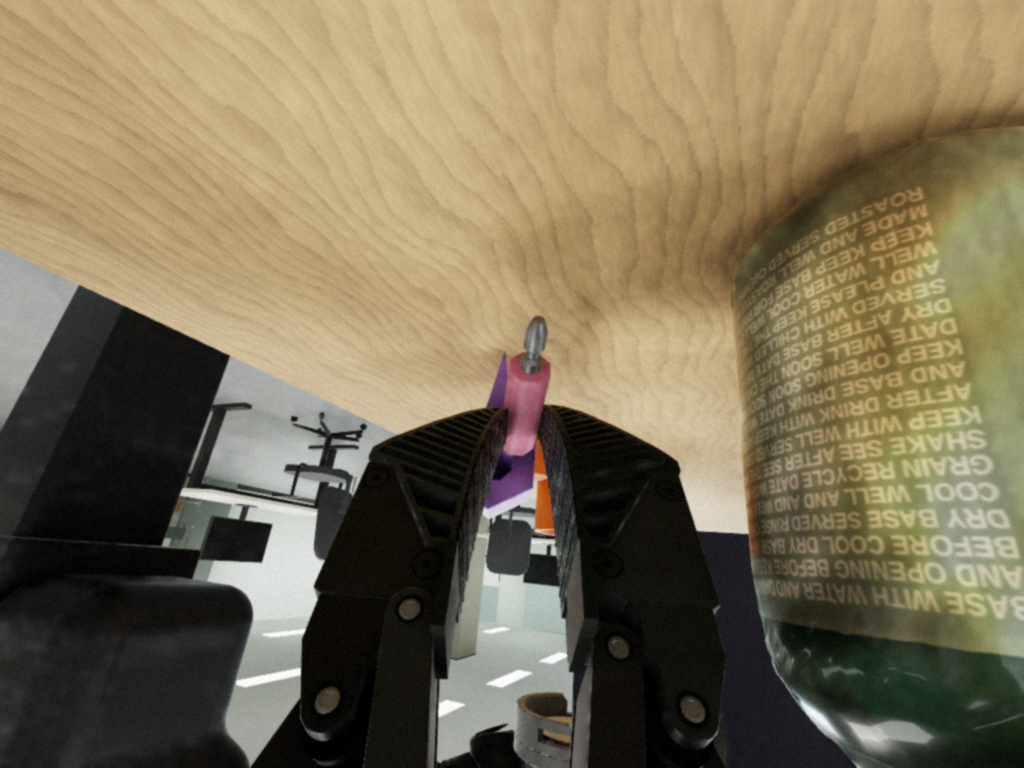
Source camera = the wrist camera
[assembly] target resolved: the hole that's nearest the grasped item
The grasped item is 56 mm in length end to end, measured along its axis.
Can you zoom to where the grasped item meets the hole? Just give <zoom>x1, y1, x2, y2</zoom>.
<zoom>420, 350, 590, 520</zoom>
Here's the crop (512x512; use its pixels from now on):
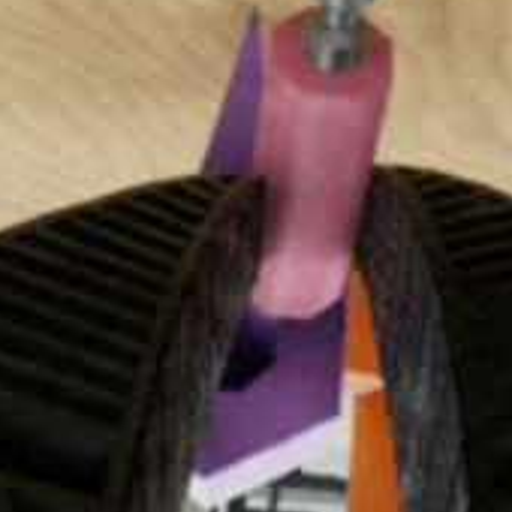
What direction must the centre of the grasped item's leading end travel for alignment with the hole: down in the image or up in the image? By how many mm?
5.9 mm down
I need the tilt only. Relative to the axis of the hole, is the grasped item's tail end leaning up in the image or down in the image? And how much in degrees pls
20° up
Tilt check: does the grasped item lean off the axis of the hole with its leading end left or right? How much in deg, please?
4° left
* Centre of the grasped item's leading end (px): [290, 274]
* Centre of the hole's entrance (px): [220, 329]
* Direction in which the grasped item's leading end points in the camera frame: [-0.10, 0.66, 0.75]
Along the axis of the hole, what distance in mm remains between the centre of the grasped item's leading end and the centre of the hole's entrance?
Can't tell exactly from nearly end-on: about 0 to 7 mm. A look from the side would settle it.
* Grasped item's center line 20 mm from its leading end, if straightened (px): [299, 225]
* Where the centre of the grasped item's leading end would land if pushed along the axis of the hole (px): [289, 280]
